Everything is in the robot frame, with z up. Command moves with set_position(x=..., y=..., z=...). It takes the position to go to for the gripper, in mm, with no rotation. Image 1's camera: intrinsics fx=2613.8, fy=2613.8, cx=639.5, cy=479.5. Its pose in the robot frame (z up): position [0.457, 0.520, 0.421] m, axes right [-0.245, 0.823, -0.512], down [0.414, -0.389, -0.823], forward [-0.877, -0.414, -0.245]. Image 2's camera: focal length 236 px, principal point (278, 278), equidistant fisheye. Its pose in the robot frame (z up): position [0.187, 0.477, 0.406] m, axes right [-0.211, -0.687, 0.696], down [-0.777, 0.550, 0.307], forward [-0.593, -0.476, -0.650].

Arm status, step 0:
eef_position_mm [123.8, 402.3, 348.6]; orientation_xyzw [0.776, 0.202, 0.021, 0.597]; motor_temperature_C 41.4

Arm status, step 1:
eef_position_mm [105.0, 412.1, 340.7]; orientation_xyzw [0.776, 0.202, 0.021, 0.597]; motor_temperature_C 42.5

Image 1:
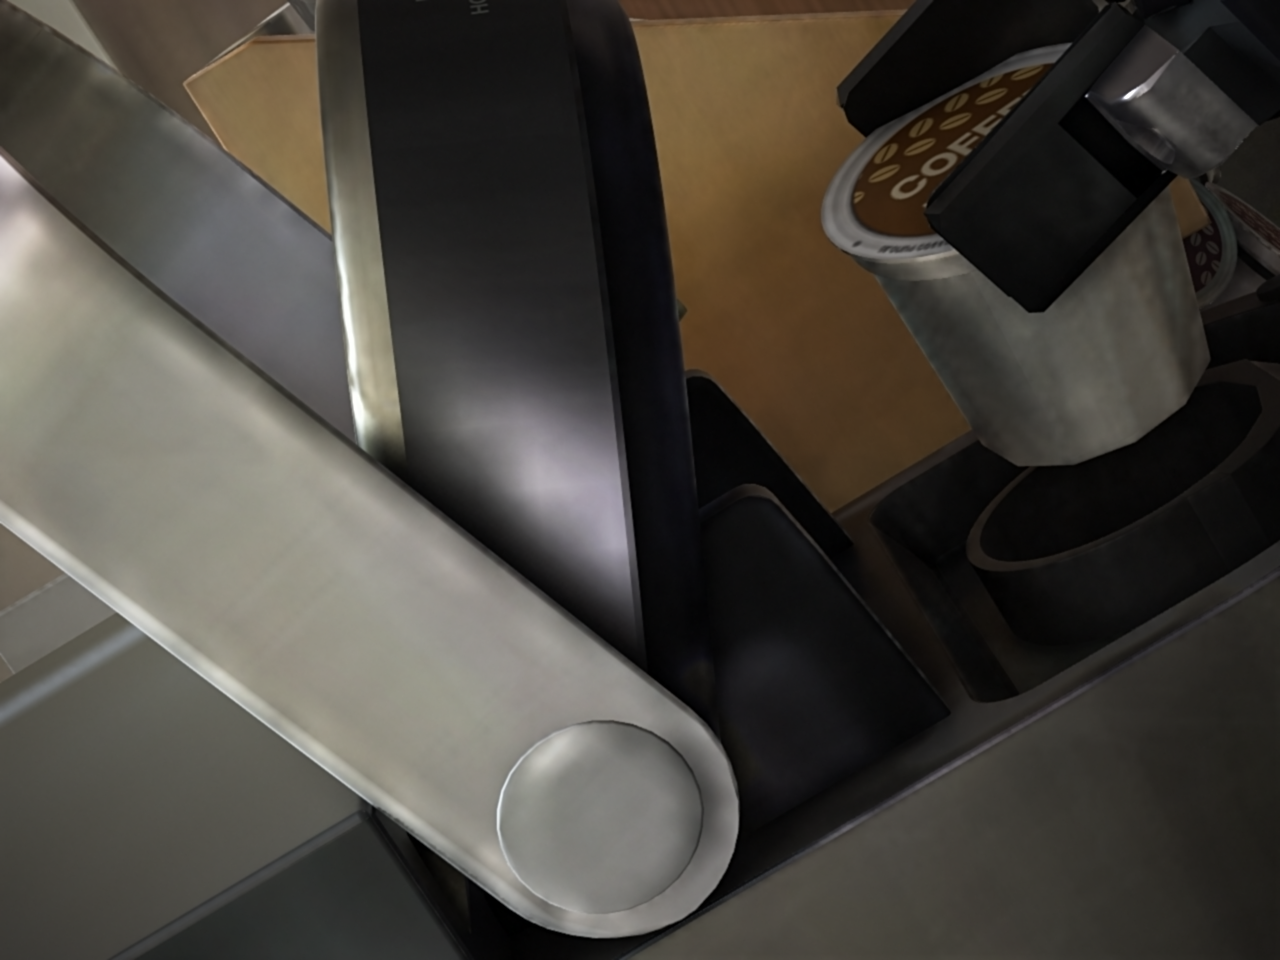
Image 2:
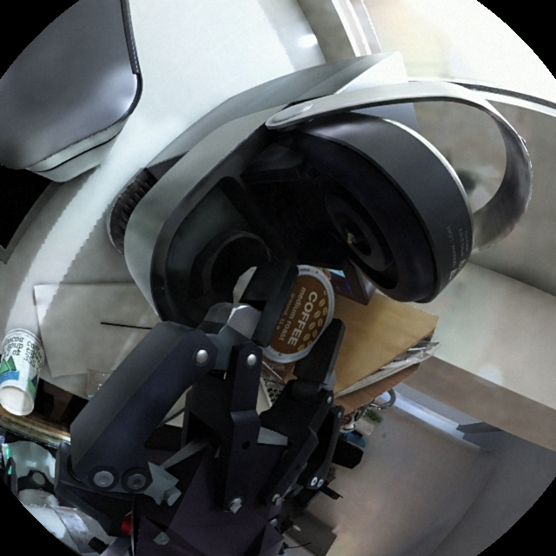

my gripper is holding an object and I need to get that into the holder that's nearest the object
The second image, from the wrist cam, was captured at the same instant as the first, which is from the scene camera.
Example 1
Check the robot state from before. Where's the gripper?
[105.0, 412.1, 340.7]
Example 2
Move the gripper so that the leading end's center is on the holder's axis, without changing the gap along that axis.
set_position(x=120.9, y=413.8, z=340.7)
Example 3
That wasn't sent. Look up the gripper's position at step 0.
[123.8, 402.3, 348.6]
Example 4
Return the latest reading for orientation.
[0.776, 0.202, 0.021, 0.597]
